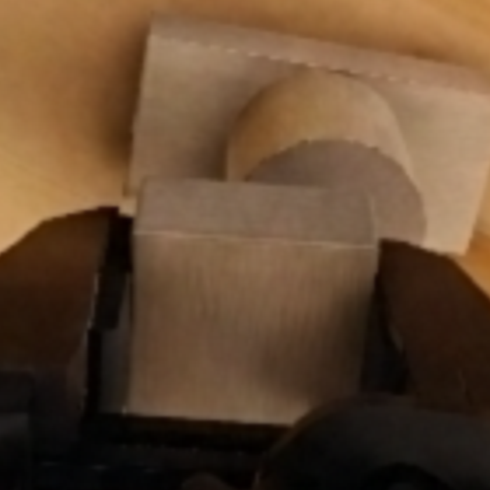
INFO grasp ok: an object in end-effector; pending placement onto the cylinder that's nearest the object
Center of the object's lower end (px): [248, 281]
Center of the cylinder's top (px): [326, 231]
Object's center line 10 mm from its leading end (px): [247, 323]
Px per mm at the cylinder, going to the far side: 6.2
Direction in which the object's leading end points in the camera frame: [0.02, -0.52, 0.85]
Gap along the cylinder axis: 18 mm
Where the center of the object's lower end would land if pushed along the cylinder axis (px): [246, 225]
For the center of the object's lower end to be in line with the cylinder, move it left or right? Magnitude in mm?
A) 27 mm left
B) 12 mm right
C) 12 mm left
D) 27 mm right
B
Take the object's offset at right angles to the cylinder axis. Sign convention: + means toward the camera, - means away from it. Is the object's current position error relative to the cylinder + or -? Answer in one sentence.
The error is +.
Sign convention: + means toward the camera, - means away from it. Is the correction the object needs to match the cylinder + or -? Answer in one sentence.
The correction is -.
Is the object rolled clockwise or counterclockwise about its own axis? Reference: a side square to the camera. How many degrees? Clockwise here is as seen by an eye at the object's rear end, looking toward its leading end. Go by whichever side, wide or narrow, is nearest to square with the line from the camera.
Clockwise, 3°
